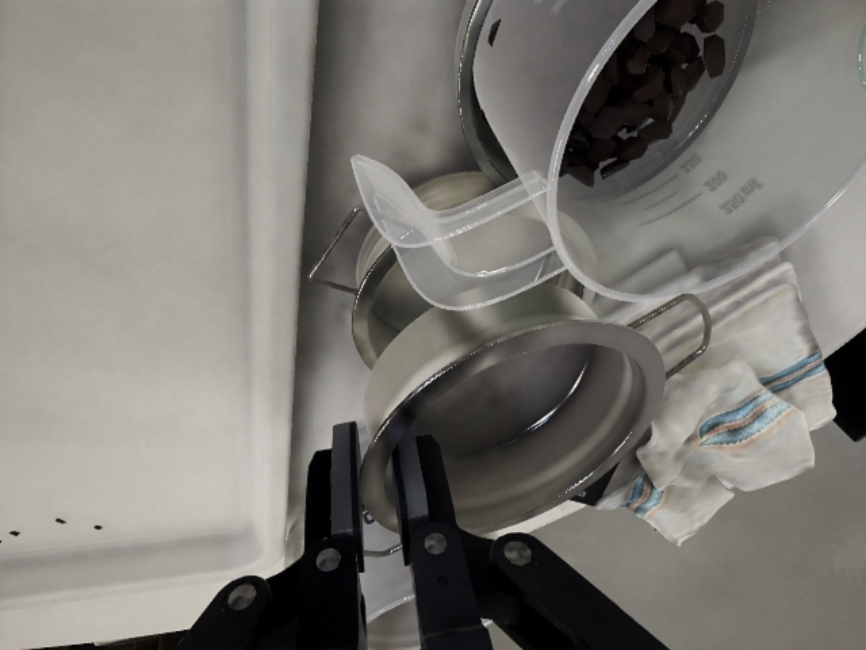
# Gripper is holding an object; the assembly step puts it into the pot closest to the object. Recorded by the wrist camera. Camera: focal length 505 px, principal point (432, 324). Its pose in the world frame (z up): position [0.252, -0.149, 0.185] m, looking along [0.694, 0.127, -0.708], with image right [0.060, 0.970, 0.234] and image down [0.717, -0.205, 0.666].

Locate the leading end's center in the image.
(483, 379)
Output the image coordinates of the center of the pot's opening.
(479, 314)
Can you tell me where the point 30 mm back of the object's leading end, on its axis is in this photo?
(520, 449)
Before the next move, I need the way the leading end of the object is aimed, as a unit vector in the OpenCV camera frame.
[-0.31, -0.63, 0.72]
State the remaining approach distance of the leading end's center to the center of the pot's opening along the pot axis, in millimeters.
30.5 mm
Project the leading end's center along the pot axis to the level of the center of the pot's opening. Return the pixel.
(459, 321)
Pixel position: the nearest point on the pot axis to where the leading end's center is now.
(505, 372)
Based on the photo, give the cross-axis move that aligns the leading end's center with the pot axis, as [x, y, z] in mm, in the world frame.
[-1.3, 8.1, 0.0]
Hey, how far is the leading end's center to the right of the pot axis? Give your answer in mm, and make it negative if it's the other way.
-8.2
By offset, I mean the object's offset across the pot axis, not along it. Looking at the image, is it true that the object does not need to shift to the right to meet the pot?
No
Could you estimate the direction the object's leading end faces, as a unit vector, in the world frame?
[0.03, -0.08, -1.00]
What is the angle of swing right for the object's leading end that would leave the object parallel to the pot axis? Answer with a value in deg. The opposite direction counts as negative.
5
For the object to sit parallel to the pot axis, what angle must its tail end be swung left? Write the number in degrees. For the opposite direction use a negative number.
5
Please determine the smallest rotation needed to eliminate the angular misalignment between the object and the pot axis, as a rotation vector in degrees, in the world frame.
[4, 2, 0]
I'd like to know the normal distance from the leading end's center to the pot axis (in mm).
8.2 mm
